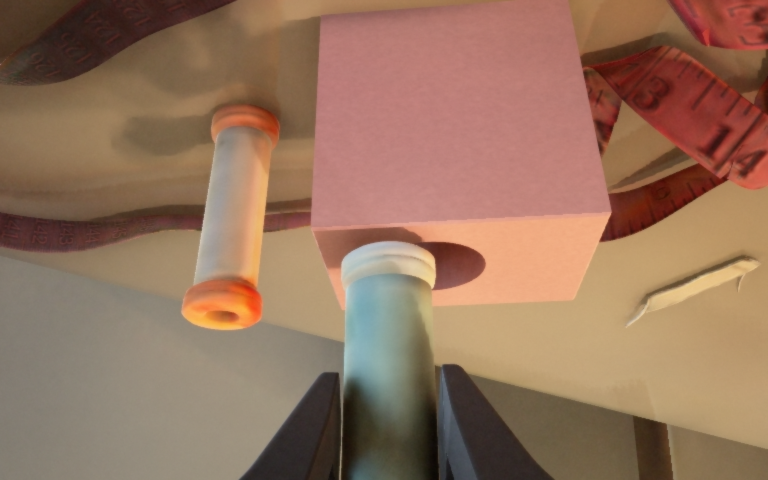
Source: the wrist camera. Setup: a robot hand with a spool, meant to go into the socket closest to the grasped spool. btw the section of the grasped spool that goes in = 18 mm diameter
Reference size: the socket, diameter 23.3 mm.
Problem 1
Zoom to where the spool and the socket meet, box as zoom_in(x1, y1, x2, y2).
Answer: zoom_in(270, 90, 660, 480)
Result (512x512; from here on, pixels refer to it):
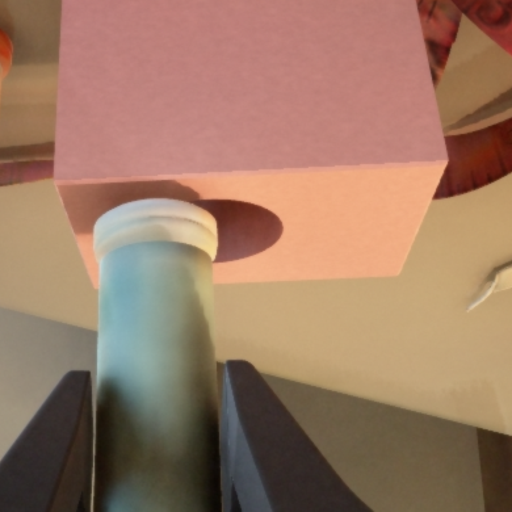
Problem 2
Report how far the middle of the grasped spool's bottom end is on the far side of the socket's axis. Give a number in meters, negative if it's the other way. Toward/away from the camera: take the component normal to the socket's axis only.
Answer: -0.0098
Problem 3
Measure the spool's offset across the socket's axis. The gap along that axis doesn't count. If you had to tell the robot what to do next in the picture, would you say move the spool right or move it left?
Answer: I'd say move it right.
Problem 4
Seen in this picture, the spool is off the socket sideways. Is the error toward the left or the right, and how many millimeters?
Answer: Toward the left, 8.2 mm
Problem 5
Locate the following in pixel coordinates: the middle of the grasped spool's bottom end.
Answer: [155, 223]
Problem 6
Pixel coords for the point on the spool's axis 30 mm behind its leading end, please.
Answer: [156, 428]
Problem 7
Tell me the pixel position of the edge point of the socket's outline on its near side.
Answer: [210, 198]
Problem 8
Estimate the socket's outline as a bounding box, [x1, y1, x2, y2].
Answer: [136, 199, 283, 263]
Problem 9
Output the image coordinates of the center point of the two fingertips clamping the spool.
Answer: [156, 402]
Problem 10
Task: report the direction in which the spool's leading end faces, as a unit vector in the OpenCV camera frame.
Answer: [0.00, -0.88, 0.47]
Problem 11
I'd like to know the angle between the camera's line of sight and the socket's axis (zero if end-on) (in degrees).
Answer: 64°
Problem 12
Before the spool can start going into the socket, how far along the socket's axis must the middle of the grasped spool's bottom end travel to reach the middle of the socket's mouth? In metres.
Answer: 0.0028 m
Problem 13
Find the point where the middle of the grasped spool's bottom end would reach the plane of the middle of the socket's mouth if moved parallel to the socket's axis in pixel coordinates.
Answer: [154, 206]
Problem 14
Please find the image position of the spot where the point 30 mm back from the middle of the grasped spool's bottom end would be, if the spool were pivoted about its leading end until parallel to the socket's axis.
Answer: [158, 428]
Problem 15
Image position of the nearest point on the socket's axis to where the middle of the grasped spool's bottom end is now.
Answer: [210, 249]
